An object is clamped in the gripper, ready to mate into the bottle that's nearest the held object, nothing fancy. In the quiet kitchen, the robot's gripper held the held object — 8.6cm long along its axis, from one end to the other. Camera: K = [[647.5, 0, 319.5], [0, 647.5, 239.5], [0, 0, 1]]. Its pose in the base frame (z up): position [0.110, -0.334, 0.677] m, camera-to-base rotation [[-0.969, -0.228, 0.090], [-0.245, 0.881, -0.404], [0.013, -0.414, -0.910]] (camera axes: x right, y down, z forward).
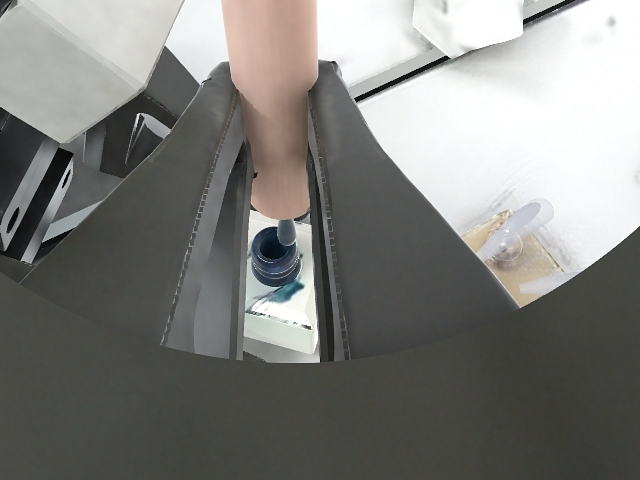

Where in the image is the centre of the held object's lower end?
(287, 240)

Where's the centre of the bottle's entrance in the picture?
(273, 244)

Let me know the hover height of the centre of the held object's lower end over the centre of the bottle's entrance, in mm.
4 mm

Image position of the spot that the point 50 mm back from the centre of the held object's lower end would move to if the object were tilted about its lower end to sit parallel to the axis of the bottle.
(278, 124)

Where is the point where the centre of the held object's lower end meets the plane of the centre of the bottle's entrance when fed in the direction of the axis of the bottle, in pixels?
(287, 246)

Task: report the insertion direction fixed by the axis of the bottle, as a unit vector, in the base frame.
[0.00, 0.00, -1.00]

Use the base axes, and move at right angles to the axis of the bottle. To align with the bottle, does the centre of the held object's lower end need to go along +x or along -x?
+x

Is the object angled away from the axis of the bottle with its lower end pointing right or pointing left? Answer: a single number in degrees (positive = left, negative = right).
0

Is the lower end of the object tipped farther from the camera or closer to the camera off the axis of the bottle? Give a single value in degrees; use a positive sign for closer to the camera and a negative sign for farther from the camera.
2

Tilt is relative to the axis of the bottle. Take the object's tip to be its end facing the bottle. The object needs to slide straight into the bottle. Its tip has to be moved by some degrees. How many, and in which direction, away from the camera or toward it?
2 degrees, away from the camera.

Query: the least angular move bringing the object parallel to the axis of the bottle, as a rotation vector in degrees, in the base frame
[-2, 0, 0]

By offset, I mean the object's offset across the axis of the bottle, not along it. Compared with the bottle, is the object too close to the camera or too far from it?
Too close

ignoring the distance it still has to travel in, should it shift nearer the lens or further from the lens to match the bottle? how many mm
further from the lens, 1 mm
